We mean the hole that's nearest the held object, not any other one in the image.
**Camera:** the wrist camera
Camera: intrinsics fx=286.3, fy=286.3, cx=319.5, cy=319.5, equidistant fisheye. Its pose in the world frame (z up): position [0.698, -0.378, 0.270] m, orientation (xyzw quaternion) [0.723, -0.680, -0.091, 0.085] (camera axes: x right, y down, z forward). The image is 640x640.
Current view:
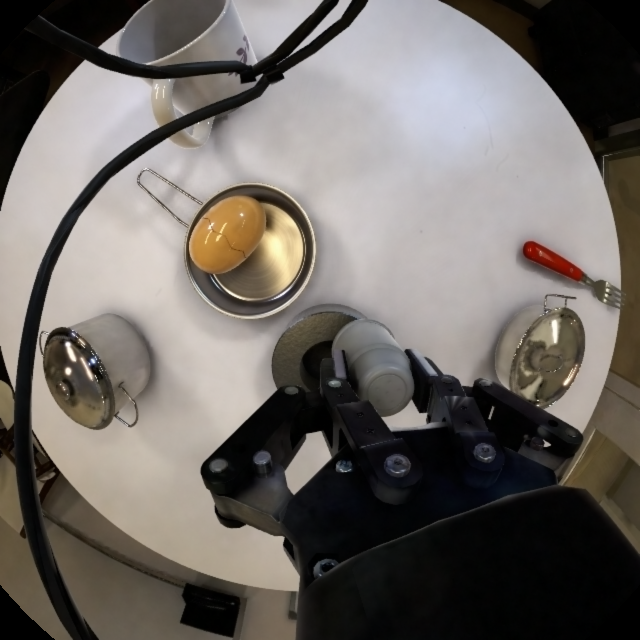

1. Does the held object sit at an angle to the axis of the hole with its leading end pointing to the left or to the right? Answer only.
Left
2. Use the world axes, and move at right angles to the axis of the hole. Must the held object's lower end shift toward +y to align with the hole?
Yes
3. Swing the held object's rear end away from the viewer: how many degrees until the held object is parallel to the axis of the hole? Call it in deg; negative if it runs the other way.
3
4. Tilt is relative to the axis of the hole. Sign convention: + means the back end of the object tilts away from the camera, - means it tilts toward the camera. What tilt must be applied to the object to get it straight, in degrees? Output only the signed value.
+3
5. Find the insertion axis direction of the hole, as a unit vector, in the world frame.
[0.00, 0.00, -1.00]
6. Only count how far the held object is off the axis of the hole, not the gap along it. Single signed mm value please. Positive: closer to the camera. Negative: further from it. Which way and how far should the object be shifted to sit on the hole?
-13.1
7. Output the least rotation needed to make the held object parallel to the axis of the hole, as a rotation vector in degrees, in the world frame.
[-1, -4, 0]
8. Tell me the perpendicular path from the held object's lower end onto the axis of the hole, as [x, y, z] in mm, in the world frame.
[-19.5, 22.0, 0.0]
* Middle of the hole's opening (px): [330, 370]
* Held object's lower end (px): [364, 350]
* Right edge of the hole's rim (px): [361, 364]
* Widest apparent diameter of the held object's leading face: 65 px
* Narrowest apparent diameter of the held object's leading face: 61 px
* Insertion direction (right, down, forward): [0.02, -0.25, 0.97]
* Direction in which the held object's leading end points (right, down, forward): [-0.01, -0.18, 0.98]
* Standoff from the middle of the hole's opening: 6.4 mm
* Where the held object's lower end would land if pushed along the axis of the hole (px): [362, 347]
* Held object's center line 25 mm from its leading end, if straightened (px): [369, 364]
